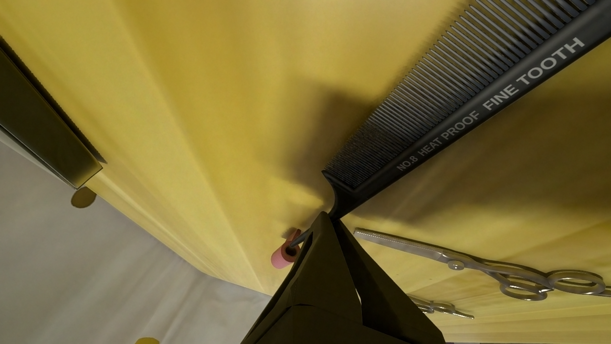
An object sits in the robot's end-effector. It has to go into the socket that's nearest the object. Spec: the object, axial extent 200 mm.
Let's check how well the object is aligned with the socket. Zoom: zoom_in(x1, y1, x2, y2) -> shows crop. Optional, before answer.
zoom_in(240, 200, 340, 300)
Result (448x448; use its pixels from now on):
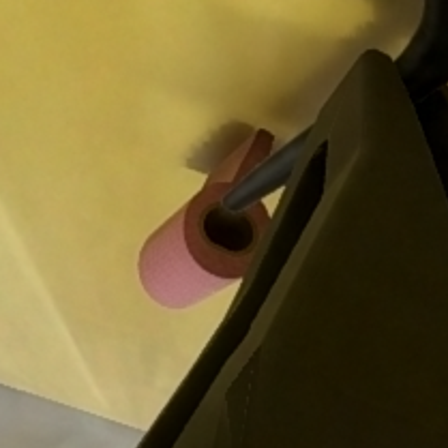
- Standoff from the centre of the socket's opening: 5.8 mm
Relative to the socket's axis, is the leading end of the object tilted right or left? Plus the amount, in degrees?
Left, 4 degrees
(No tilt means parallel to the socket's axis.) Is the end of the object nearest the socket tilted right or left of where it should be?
left
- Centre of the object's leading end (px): (228, 206)
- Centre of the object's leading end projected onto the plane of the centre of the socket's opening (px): (219, 213)
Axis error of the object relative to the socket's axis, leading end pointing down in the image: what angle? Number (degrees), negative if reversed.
1
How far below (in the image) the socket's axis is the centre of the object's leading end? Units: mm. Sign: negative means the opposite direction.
-2.7
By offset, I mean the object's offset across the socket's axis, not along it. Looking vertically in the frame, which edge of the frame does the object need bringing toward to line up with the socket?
The bottom edge
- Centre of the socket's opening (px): (228, 229)
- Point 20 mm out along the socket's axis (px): (262, 204)
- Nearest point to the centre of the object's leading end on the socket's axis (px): (237, 222)
